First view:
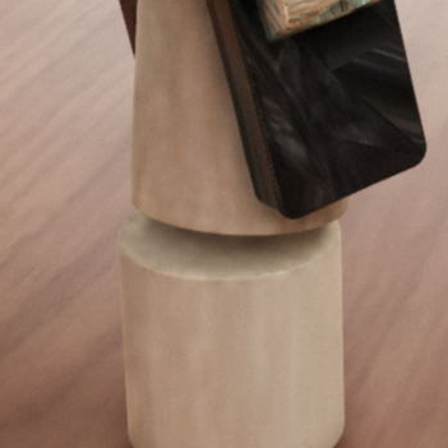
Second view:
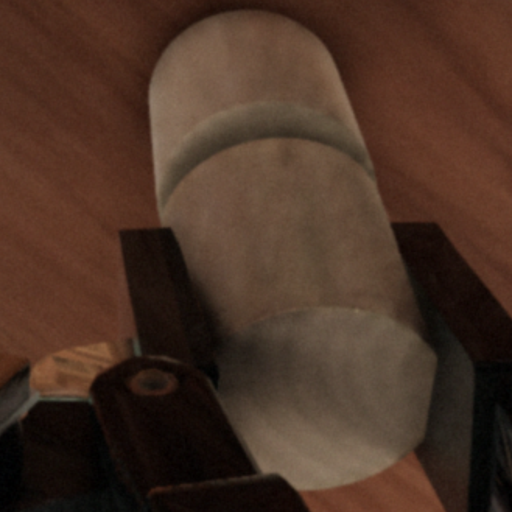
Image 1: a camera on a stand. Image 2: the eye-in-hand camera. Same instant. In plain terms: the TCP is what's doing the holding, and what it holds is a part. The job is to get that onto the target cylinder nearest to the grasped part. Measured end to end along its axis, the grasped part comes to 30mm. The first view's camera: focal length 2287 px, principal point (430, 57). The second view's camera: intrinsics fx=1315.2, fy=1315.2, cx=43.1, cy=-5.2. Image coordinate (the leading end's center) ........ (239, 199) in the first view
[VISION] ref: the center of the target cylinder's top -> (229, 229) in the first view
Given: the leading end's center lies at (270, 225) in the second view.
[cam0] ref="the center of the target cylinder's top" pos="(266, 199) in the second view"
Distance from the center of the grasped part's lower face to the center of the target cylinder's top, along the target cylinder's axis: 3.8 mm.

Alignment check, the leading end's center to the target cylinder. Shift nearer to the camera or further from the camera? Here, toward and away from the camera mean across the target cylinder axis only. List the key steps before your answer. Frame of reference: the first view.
The first view: leading end at (239, 199), target cylinder at (229, 229)
The second view: leading end at (270, 225), target cylinder at (266, 199)
Let g be the gap along the axis, d the offset away from the first view's camera, and s the offset to the right in the first view
s ≈ 1.4 mm
In the first view it looks 3.8 mm out along the axis: 0.91 g + 0.41 d = 3.8
In the second view it looks -0.2 mm across the axis (right is positive): 0.79 d - 0.61 s = -0.2
Solving: g = 3.8 mm, d = 0.8 mm
Answer: Nearer
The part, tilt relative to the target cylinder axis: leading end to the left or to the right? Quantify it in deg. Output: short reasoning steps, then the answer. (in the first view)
Leading end at (239, 199)
10 mm back along its center line: (242, 125)
If it were straight, that would be at (237, 127)
The difference has a component of 5.5 px to the right
At about 7.83 px/mm, that's 5.5 / 7.83 = 0.7 mm
Its rear end leans asin(0.7 / 10) = 4° that way, so its leading end points to the left
Answer: 4° left
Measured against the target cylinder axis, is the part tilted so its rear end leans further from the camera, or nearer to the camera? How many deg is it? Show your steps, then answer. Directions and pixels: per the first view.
If it were straight, the part would be seen about 66° from end-on
It's seen about 72° from end-on
Its rear end leans 72 - 66 = 6° further from the camera, so its leading end points nearer to the camera
Answer: 6° further
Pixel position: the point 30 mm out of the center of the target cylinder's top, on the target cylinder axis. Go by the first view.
(222, 10)
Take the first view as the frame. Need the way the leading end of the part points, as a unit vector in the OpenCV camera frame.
[-0.06, 0.97, 0.25]
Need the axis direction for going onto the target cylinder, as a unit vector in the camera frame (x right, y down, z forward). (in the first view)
[0.00, 0.94, 0.34]
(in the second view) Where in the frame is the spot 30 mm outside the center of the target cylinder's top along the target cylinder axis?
(299, 347)
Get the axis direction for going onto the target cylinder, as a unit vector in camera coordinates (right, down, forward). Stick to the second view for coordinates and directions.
[0.04, -0.40, 0.91]
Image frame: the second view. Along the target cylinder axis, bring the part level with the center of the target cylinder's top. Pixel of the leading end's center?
(267, 209)
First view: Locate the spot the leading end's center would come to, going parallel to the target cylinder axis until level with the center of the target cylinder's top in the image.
(240, 226)
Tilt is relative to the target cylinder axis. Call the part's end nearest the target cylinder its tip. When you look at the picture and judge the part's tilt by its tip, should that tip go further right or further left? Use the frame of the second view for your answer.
The tip should go further right.
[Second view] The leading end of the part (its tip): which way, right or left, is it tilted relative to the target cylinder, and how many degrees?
Left, 2°
